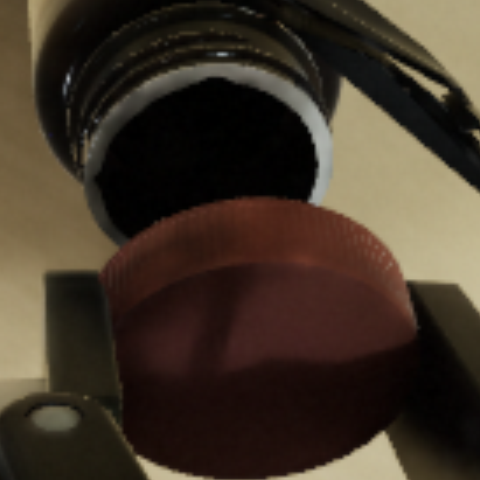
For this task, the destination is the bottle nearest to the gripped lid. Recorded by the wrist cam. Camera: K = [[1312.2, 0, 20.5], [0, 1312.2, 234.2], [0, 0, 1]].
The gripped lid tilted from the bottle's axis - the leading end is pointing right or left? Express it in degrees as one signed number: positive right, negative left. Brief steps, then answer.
Leading end at (243, 318)
10 mm back along its center line: (252, 376)
If it were straight, that would be at (256, 371)
The difference has a component of 4.7 px left
At about 8.24 px/mm, that's 4.7 / 8.24 = 0.6 mm
Its back end leans asin(0.6 / 10) = 3° that way, so its leading end points right
So: 3
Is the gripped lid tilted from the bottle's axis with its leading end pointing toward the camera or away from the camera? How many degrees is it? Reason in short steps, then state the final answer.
Leading end at (243, 318)
10 mm back along its center line: (252, 376)
If it were straight, that would be at (256, 371)
The difference has a component of 4.0 px away from the camera
At about 5.85 px/mm, that's 4.0 / 5.85 = 0.7 mm
Its back end leans asin(0.7 / 10) = 4° that way, so its leading end points toward the camera
So: Toward, 4 degrees
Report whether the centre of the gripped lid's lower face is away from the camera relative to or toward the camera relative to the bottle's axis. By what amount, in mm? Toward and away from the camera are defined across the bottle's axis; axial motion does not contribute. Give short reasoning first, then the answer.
Leading end at (243, 318), bottle at (208, 175)
Gap along the axis ≈ 23.0 mm
Pushed straight on, it lands at (218, 212)
Its miss has a component of 38.2 px away from the camera
Scale that way ≈ 5.68 px/mm
Offset = 38.2 / 5.68 = 6.7 mm
So: Away, 6.7 mm
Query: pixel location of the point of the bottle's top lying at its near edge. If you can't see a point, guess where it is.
(183, 69)
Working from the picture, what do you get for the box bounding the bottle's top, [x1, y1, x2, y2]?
[82, 68, 331, 272]
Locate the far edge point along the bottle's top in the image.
(230, 269)
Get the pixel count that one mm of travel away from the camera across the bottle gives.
5.8
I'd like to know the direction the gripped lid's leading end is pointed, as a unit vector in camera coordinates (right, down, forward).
[0.02, -0.67, 0.74]
